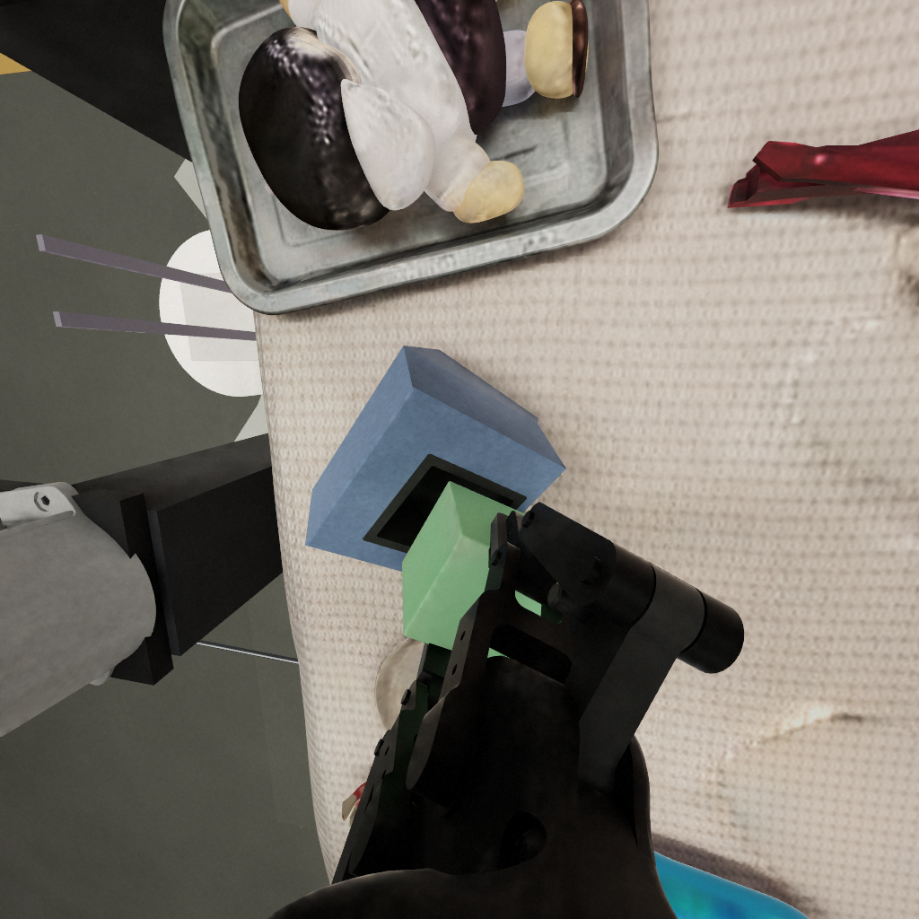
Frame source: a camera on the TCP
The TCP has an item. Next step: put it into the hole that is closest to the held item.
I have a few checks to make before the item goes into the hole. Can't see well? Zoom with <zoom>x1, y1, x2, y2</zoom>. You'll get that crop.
<zoom>330, 370, 600, 640</zoom>
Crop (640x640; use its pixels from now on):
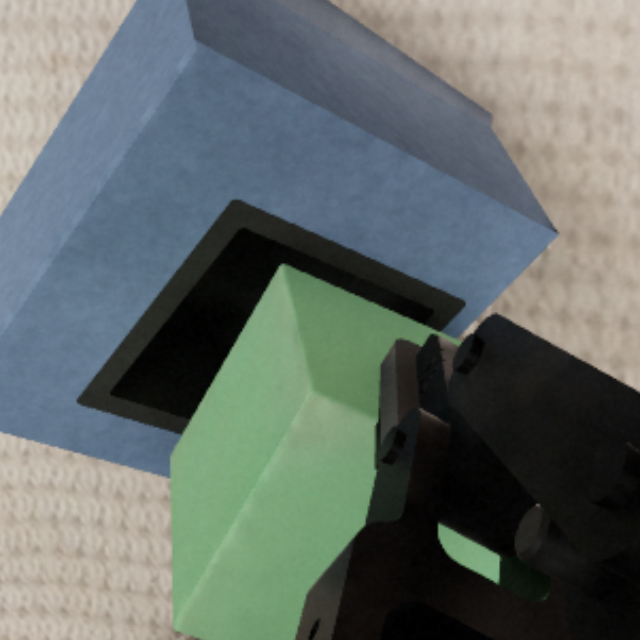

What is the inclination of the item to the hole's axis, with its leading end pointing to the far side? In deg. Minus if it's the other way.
17

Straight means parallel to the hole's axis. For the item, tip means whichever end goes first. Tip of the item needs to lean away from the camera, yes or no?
No

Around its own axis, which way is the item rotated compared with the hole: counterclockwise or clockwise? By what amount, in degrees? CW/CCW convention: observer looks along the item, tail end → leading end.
Counterclockwise, 5°

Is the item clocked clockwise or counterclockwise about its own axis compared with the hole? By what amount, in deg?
Counterclockwise, 5°

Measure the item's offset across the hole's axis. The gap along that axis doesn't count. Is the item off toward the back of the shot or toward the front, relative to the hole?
Toward the back

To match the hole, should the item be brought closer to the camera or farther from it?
Closer
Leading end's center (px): (329, 404)
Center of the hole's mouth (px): (273, 352)
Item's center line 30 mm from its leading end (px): (352, 493)
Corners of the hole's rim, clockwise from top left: (240, 225), (436, 310), (301, 454), (108, 394)
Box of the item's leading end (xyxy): [168, 258, 489, 532]
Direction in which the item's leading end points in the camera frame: [-0.12, -0.36, 0.93]
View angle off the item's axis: 33°
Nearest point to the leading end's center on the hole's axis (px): (283, 393)
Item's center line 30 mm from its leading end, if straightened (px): (363, 526)
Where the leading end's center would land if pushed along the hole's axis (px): (318, 363)
